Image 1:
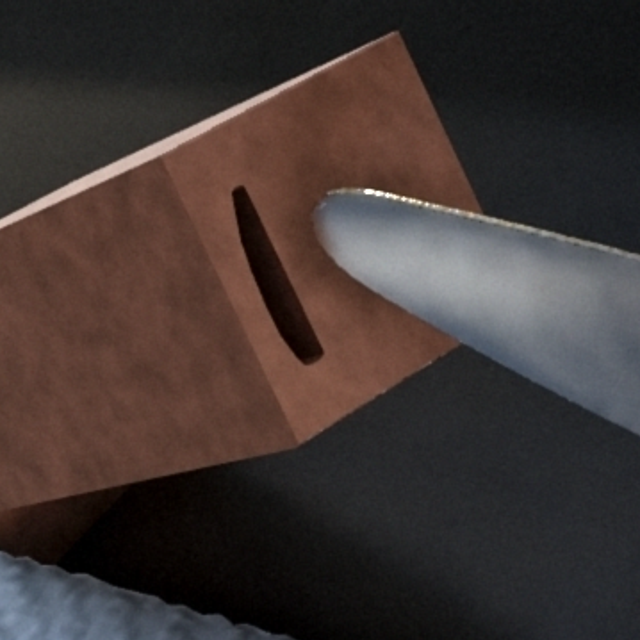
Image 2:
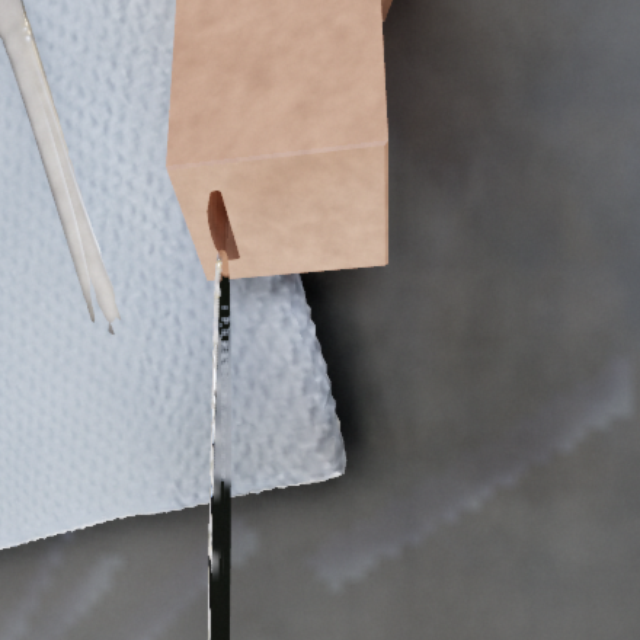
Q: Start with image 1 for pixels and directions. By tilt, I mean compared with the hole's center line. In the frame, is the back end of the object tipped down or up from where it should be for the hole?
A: down
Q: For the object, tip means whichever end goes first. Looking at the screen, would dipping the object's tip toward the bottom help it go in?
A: Yes
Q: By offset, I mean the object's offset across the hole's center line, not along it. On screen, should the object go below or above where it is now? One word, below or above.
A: below
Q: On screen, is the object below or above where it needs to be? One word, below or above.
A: above
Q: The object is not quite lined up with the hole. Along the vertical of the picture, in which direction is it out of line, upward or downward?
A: Upward
